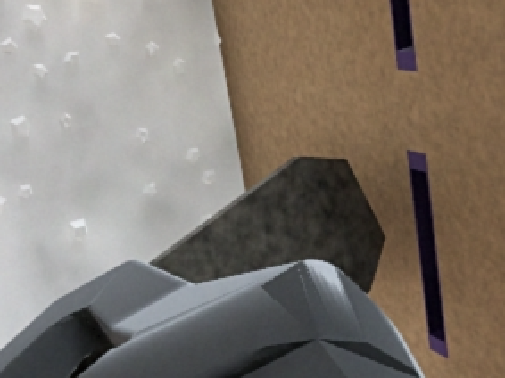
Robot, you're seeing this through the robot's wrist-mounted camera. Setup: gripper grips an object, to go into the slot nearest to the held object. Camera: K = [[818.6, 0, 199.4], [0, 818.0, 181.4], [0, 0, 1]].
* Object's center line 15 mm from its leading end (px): (305, 249)
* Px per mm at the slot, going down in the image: 6.0

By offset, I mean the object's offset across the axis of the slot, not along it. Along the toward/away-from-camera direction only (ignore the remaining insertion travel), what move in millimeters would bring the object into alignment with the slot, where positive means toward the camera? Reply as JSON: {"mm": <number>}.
{"mm": 2.9}

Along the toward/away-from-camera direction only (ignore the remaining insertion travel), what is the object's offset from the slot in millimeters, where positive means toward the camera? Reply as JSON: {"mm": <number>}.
{"mm": -2.9}
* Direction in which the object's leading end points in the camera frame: [0.72, -0.54, 0.44]

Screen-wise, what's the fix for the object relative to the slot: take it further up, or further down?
Take it further down on the screen.
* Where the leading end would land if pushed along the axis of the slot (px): (389, 189)

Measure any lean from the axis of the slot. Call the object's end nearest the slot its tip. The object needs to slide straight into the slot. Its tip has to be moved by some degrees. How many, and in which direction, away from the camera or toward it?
3 degrees, toward the camera.

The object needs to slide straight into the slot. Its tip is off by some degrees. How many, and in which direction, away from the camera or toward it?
3 degrees, away from the camera.

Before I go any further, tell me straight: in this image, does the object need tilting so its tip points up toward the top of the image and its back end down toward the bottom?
No

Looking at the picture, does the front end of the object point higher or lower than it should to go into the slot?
higher

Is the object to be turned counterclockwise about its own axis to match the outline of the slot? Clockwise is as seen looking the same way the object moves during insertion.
No

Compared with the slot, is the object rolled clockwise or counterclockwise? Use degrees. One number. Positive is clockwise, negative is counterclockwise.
-9
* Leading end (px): (362, 198)
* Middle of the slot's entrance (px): (428, 256)
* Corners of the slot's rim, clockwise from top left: (410, 168), (426, 172), (445, 342), (429, 334)
